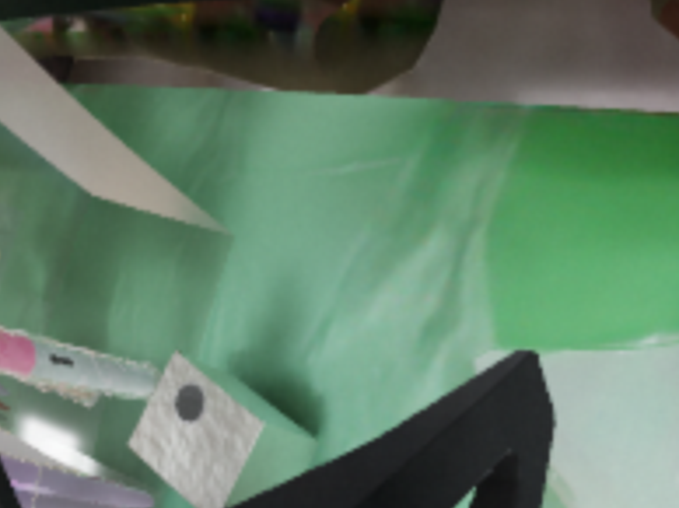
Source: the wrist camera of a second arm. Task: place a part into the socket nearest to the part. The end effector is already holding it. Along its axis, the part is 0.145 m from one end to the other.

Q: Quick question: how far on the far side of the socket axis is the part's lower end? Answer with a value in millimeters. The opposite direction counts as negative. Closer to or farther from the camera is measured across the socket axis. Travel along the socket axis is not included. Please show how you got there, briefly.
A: Leading end at (149,382), socket at (189,402)
Gap along the axis ≈ 31.9 mm
Pushed straight in, it lands at (189,398)
Its miss has a component of 1.0 px away from the camera
Scale that way ≈ 1.69 px/mm
Offset = 1.0 / 1.69 = 0.6 mm
Answer: 0.6
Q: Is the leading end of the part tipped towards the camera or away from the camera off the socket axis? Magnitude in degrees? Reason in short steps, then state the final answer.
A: Leading end at (149,382)
50 mm back along its center line: (76,368)
If it were straight, that would be at (76,351)
The difference has a component of 3.6 px towards the camera
At about 1.78 px/mm, that's 3.6 / 1.78 = 2.0 mm
Its rear end leans asin(2.0 / 50) = 2° that way, so its leading end points away from the camera
Answer: away, 2°
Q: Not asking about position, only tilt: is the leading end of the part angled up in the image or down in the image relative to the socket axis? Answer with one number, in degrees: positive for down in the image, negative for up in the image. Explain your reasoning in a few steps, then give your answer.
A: Leading end at (149,382)
50 mm back along its center line: (76,368)
If it were straight, that would be at (76,351)
The difference has a component of 15.4 px down in the image
At about 2.67 px/mm, that's 15.4 / 2.67 = 5.8 mm
Its rear end leans asin(5.8 / 50) = 7° that way, so its leading end points up in the image
Answer: -7
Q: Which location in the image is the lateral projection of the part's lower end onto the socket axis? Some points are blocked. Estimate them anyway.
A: (149,387)
